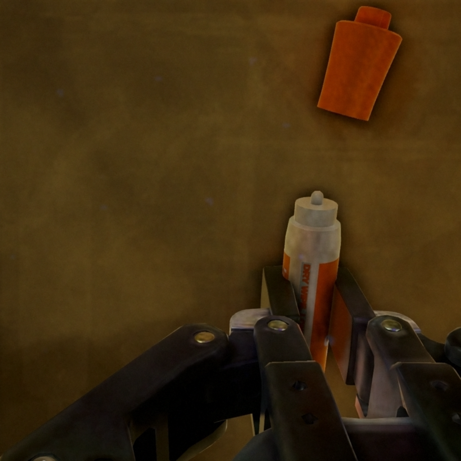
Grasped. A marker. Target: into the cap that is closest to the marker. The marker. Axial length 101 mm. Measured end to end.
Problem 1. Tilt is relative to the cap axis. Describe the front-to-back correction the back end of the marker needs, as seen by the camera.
Leaning toward the camera
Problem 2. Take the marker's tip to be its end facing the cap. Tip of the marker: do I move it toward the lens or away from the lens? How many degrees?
Away from the lens, 6°
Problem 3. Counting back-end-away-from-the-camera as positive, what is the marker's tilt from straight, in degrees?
6 degrees
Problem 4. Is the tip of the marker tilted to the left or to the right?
The tip is tilted to the left.
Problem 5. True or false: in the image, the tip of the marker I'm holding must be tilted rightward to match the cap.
True
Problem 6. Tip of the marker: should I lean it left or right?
Right.
